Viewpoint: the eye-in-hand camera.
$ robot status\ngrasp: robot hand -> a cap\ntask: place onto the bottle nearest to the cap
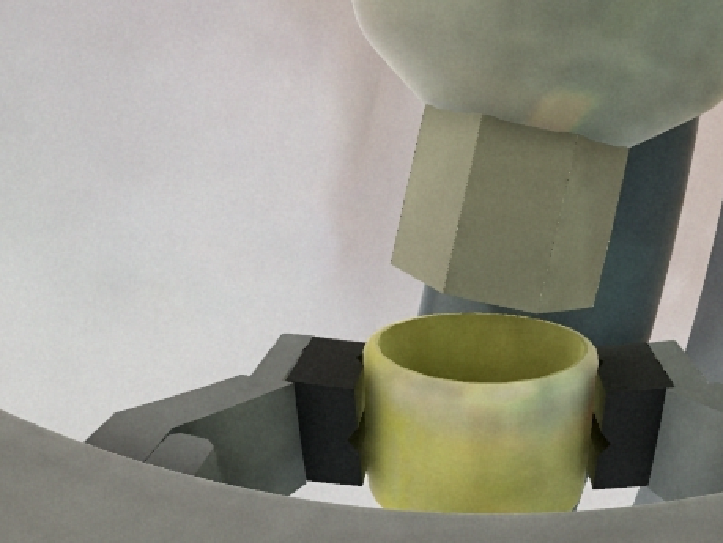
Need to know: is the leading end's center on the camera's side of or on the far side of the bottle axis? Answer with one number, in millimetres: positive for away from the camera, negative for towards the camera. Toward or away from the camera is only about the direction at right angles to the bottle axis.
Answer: 4
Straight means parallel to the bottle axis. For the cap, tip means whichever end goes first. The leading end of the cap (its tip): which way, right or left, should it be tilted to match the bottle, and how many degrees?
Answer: Right, 10°
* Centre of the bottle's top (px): (493, 278)
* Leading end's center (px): (481, 342)
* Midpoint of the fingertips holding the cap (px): (478, 380)
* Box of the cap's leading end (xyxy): [363, 310, 598, 389]
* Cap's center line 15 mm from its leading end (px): (478, 430)
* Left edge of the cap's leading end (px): (367, 333)
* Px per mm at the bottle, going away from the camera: 1.6
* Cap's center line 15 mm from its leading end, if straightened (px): (460, 428)
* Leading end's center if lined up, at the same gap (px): (476, 350)
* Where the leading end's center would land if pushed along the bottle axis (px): (497, 273)
